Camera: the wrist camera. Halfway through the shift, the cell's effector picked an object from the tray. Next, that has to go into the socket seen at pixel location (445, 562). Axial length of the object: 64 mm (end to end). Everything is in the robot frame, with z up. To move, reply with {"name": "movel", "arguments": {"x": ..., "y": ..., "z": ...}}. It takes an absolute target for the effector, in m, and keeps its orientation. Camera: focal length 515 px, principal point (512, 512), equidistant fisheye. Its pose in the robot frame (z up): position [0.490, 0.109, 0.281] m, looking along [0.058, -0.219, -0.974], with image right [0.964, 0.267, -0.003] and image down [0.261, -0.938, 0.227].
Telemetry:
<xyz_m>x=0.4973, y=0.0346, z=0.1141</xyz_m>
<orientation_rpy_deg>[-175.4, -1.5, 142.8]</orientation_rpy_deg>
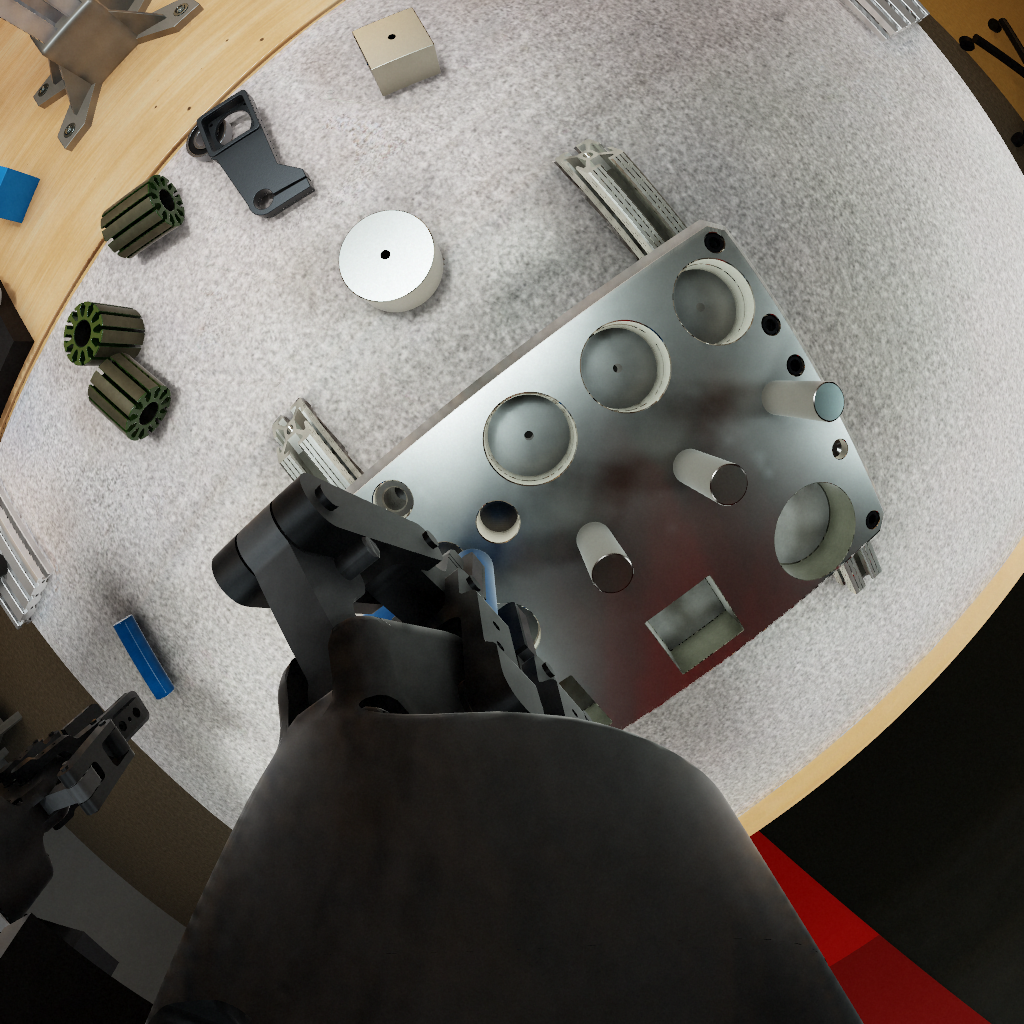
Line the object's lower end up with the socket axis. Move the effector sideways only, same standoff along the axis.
{"name": "movel", "arguments": {"x": 0.4850, "y": 0.0333, "z": 0.1141}}
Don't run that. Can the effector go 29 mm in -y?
{"name": "movel", "arguments": {"x": 0.4973, "y": 0.0056, "z": 0.1141}}
